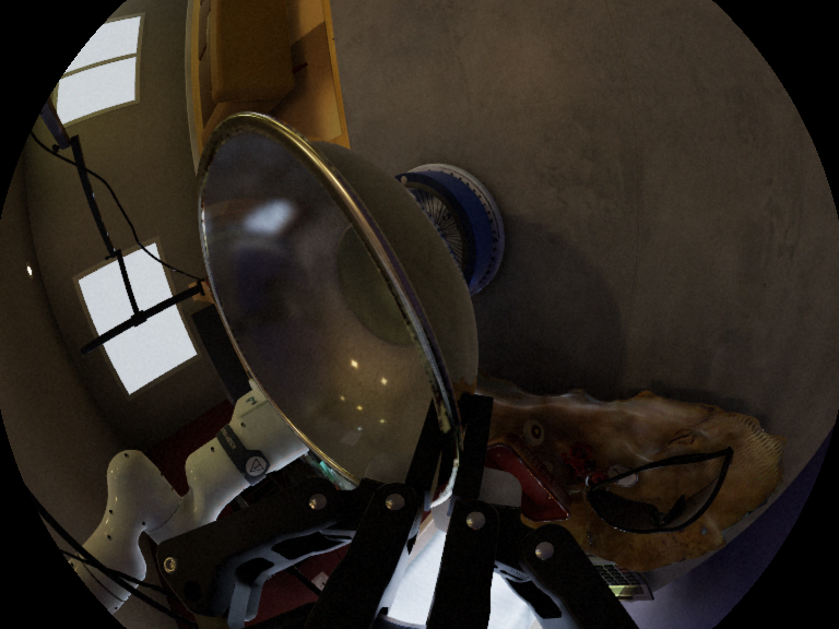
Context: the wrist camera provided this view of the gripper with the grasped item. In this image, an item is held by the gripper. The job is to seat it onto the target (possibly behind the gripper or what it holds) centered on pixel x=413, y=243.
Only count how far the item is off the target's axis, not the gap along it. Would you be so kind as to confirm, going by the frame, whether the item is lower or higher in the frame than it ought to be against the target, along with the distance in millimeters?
Lower, 16.4 mm
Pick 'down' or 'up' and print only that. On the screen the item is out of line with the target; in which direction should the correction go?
up
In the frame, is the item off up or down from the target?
down
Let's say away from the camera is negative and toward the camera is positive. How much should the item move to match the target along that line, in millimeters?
+5.7 mm
